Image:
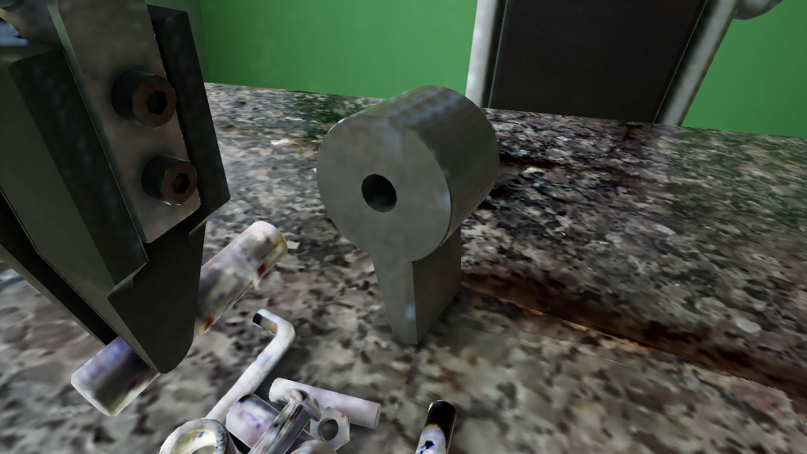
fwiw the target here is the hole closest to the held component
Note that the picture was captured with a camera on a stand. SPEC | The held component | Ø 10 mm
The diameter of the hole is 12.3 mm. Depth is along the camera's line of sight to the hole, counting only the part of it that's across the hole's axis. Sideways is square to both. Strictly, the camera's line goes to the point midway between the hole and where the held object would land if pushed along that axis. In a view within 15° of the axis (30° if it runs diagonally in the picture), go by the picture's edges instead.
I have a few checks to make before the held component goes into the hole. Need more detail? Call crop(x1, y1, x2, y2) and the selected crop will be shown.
crop(140, 100, 430, 390)
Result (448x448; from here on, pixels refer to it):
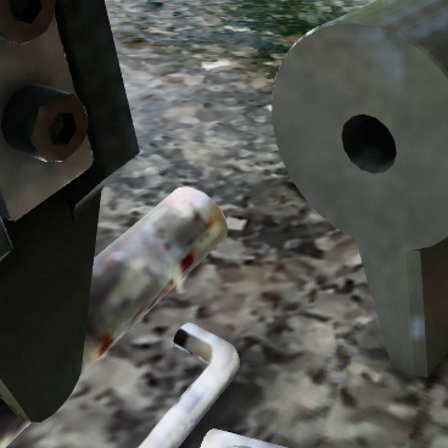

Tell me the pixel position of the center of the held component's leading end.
[204, 211]

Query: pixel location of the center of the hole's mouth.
[368, 144]

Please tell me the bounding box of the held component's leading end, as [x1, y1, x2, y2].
[177, 183, 230, 237]

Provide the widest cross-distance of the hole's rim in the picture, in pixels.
64

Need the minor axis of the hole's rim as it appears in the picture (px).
48

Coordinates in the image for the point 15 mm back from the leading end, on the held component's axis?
[128, 279]

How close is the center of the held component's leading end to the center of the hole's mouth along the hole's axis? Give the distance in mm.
41.1 mm

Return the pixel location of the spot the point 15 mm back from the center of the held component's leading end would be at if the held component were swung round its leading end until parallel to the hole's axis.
[123, 262]

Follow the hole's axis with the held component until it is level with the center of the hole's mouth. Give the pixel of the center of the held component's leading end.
[357, 113]

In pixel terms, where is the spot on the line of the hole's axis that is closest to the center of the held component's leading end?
[220, 248]

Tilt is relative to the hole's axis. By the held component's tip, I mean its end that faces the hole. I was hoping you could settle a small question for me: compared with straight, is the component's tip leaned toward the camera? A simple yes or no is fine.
Yes
